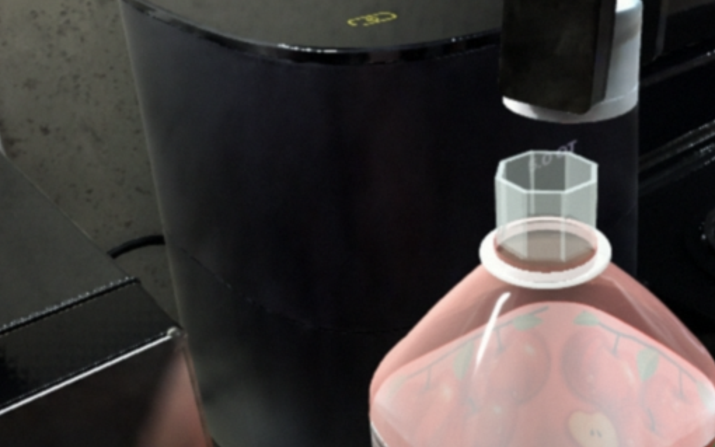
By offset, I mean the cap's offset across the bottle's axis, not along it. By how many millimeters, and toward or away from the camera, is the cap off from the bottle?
1.9 mm away from the camera.
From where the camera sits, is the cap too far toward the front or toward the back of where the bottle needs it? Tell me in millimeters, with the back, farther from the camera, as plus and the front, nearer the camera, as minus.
+1.9 mm
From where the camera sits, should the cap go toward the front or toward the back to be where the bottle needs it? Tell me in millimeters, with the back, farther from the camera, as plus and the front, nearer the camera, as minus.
-1.9 mm
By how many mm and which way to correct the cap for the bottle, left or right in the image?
4.9 mm left
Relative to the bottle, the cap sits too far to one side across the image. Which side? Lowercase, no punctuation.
right
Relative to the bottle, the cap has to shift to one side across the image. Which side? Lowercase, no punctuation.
left
